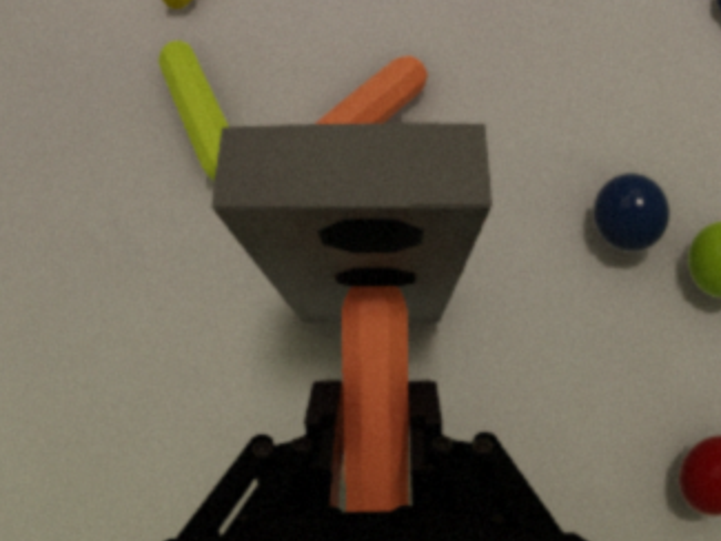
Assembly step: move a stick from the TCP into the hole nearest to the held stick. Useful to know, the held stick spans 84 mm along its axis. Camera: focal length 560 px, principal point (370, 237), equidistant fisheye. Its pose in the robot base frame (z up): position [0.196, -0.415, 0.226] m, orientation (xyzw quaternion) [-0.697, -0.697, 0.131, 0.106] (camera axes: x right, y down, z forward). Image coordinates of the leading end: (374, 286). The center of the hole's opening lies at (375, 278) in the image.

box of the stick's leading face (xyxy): [348, 286, 400, 286]
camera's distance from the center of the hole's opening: 16.1 cm
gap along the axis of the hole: 2 mm
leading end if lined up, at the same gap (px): (375, 284)
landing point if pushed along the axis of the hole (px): (374, 280)
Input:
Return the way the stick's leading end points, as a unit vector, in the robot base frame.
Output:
[-0.97, -0.01, 0.25]
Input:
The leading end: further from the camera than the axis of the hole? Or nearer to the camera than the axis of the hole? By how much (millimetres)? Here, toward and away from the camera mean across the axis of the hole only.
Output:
Hard to tell from this view: probably between 4 mm nearer and 7 mm further. I'd look again from closer, or from another side.
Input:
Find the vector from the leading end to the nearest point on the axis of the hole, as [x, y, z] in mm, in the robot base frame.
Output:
[0.0, 0.4, 2.0]
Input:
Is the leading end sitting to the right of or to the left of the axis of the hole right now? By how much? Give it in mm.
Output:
0 mm
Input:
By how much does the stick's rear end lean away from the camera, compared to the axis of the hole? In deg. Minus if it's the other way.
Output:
14
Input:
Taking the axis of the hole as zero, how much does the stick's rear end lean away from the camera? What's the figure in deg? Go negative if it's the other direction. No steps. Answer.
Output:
14
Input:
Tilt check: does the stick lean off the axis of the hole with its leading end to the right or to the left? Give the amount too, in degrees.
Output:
left, 1°
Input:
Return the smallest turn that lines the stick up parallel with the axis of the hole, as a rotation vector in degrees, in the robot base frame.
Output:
[0, -14, -1]
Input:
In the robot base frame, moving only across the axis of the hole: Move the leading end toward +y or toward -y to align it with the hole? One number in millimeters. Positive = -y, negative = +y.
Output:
0
